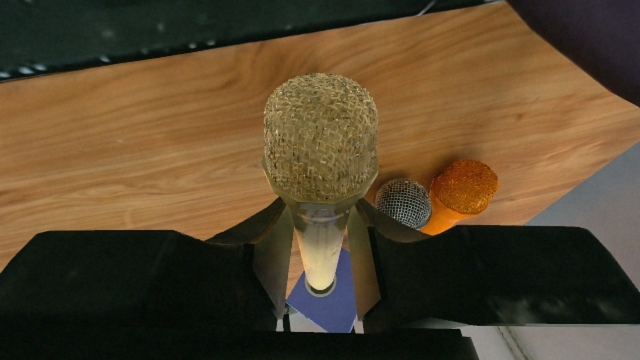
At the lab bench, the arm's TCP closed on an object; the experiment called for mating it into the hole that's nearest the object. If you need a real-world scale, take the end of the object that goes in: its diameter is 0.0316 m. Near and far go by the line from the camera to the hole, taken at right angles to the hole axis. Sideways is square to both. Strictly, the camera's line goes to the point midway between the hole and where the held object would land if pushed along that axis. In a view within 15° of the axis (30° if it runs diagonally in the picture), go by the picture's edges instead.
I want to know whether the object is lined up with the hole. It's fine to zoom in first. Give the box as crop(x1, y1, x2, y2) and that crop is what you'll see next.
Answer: crop(280, 220, 380, 320)
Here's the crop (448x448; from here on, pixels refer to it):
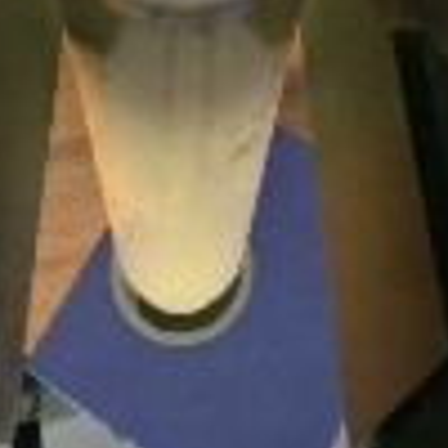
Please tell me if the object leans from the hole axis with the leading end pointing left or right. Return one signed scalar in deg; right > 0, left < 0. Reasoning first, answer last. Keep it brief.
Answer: Leading end at (179, 262)
50 mm back along its center line: (180, 203)
If it were straight, that would be at (156, 203)
The difference has a component of 22.4 px right
At about 4.56 px/mm, that's 22.4 / 4.56 = 4.9 mm
Its rear end leans asin(4.9 / 50) = 6° that way, so its leading end points left
So: -6
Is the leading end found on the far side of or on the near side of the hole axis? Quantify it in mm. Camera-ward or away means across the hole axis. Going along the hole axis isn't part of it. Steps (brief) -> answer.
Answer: Leading end at (179, 262), hole at (181, 265)
Gap along the axis ≈ 1.8 mm
Pushed straight in, it lands at (180, 264)
Its miss has a component of 1.8 px to the far side
Scale that way ≈ 3.97 px/mm
Offset = 1.8 / 3.97 = 0.5 mm
So: 0.5 mm to the far side
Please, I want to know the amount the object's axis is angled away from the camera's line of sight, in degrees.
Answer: 14
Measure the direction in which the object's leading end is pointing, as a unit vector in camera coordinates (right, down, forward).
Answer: [0.00, 0.62, 0.79]
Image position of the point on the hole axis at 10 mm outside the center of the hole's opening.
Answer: (177, 255)
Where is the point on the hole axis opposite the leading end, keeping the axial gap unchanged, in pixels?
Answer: (180, 264)
